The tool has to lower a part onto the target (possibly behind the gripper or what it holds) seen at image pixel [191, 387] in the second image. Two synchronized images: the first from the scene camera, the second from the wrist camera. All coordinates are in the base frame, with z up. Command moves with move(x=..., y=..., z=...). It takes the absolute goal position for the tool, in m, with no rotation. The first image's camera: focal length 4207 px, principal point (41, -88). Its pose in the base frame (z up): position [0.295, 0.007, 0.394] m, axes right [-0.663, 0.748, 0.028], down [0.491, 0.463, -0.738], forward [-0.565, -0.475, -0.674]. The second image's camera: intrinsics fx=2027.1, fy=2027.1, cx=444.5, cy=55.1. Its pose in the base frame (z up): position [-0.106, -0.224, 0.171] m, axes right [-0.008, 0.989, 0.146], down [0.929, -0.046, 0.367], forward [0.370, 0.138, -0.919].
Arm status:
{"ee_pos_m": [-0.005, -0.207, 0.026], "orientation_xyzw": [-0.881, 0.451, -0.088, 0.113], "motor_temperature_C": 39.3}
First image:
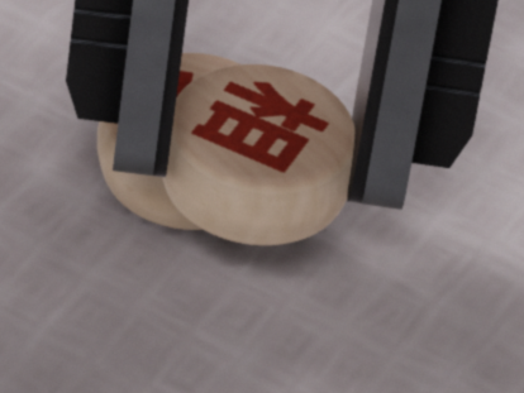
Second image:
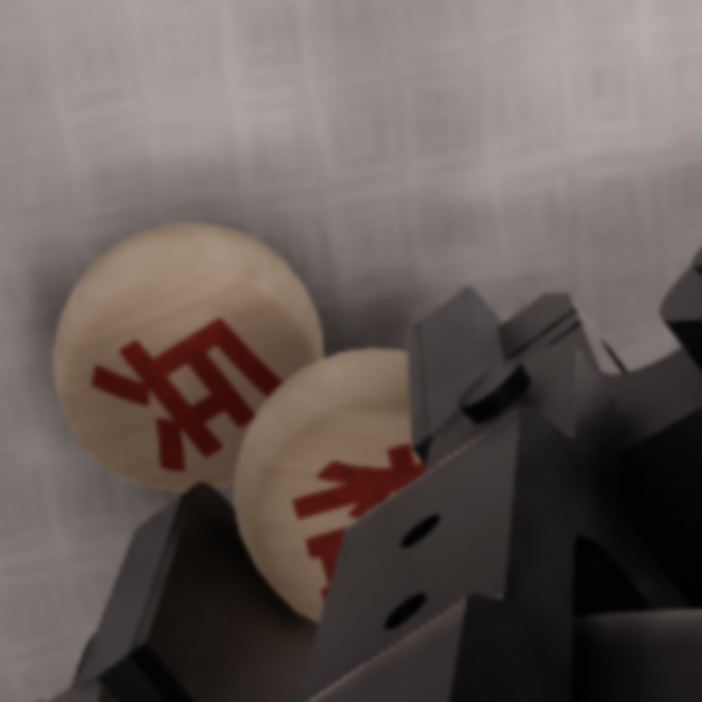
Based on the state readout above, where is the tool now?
[-0.005, -0.207, 0.026]

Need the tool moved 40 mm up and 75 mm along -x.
move(x=-0.080, y=-0.207, z=0.066)
